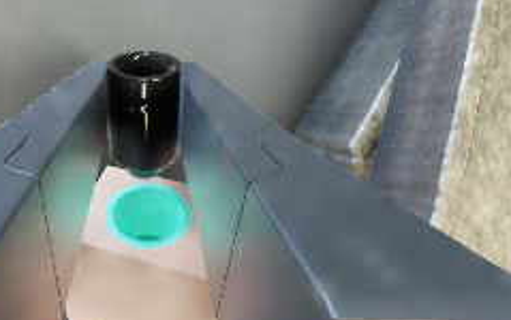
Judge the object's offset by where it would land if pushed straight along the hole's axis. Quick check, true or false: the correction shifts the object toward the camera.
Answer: True
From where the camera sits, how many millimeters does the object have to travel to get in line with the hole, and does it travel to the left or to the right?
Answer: 1 mm, to the right
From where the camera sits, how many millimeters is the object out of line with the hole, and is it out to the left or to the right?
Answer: 1 mm, to the left
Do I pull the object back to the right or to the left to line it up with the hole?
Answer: right
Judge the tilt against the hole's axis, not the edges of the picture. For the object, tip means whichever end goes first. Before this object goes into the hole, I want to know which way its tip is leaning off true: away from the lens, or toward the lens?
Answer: Toward the lens
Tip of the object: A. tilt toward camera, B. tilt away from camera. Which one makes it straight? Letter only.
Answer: B
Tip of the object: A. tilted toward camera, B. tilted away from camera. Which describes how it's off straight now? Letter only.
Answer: A
